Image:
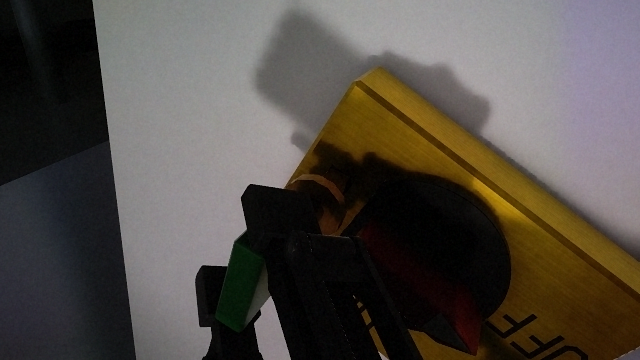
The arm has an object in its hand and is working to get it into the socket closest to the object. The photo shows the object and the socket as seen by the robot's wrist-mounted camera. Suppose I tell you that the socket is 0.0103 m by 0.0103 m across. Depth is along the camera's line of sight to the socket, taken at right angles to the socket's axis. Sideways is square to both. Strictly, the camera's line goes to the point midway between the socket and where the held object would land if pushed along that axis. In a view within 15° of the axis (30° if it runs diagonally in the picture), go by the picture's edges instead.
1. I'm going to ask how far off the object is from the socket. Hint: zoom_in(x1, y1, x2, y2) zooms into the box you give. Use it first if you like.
zoom_in(280, 120, 380, 220)
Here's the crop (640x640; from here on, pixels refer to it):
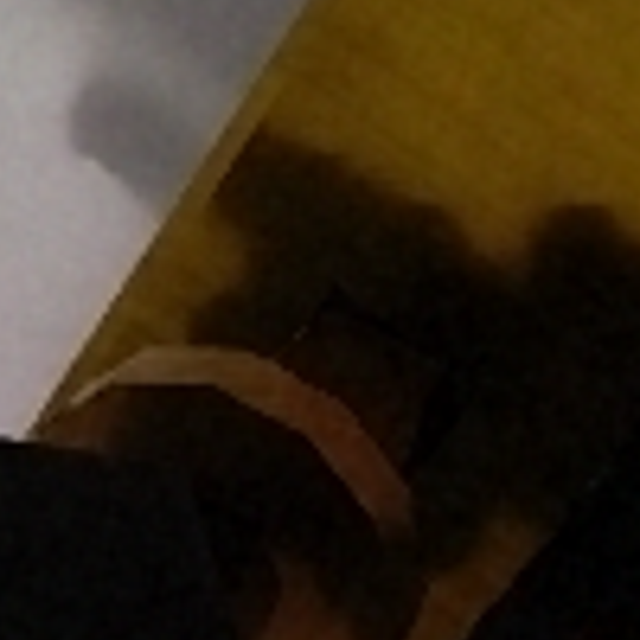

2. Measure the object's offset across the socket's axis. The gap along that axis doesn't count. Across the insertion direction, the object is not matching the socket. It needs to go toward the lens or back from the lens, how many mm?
Back from the lens, 3.2 mm.

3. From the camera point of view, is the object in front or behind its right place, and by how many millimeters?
In front, 3.2 mm

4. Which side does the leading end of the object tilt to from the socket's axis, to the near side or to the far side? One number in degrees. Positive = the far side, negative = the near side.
0

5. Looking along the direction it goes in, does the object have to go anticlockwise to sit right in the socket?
No

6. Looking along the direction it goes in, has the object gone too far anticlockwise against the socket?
Yes

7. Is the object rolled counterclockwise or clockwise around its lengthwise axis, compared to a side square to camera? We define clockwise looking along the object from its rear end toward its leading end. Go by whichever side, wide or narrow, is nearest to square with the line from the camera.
counterclockwise
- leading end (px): [374, 378]
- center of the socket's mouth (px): [361, 399]
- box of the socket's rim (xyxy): [260, 295, 465, 500]
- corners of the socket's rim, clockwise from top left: [337, 295], [465, 396], [384, 500], [260, 402]
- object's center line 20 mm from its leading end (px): [248, 517]
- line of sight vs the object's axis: 34°
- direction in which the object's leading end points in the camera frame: [0.41, -0.41, 0.81]
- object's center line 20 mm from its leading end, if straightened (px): [249, 516]
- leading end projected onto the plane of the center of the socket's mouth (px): [384, 367]
